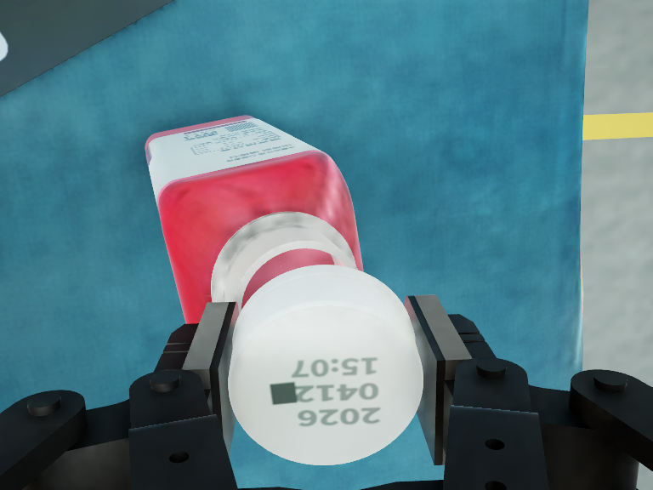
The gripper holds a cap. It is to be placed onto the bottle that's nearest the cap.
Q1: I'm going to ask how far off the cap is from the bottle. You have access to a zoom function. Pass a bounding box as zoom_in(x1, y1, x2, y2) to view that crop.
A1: zoom_in(140, 130, 500, 490)
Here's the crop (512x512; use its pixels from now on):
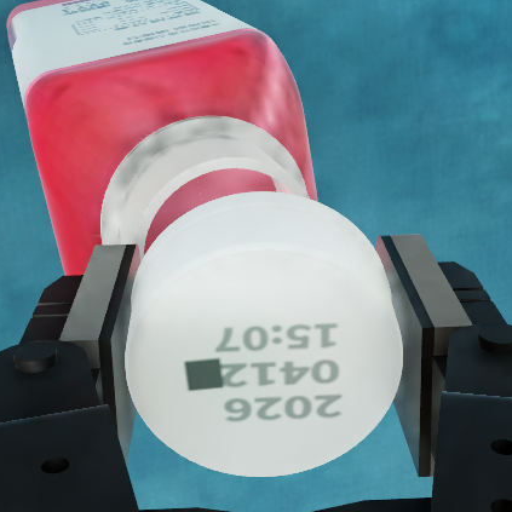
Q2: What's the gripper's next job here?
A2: Tilt the cap's tail end 13.7° right and 7.7° up in the image, pivoting on its leading end. Move the cap 2.3 mm up in the image. Then slide it straight on.
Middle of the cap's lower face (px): (260, 306)
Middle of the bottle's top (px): (229, 251)
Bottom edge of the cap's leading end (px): (260, 411)
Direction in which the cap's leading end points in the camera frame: [-0.04, -0.40, 0.91]
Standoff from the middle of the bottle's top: 18.9 mm
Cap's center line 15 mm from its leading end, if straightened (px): (289, 349)
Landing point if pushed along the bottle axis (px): (231, 263)
